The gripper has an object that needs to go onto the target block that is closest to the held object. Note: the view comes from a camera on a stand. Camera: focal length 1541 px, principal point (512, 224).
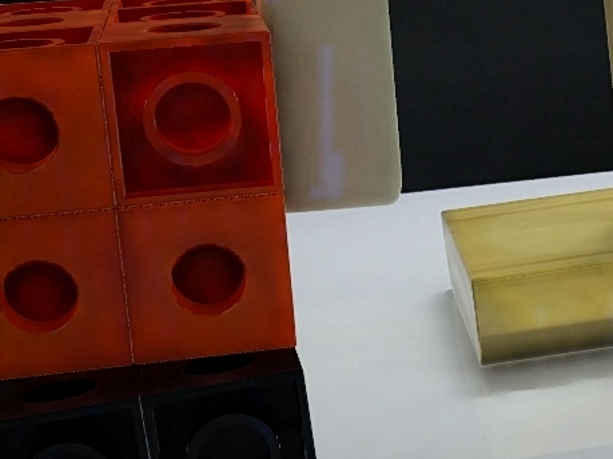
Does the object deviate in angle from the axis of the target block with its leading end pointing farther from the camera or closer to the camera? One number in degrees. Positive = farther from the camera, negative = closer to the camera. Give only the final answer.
5
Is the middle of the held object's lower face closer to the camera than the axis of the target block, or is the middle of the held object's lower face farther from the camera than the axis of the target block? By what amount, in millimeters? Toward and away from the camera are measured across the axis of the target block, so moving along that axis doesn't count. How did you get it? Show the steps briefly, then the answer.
Leading end at (138, 299), target block at (142, 341)
Gap along the axis ≈ 5.1 mm
Pushed straight on, it lands at (144, 335)
Its miss has a component of 5.3 px farther from the camera
Scale that way ≈ 1.65 px/mm
Offset = 5.3 / 1.65 = 3.2 mm
Answer: 3.2 mm farther
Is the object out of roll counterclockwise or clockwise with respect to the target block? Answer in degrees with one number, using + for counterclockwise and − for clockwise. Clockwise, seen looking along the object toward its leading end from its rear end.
-1
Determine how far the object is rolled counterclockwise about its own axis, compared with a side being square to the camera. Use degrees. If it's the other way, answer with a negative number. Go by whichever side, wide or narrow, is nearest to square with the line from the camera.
-3
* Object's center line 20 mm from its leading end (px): (122, 154)
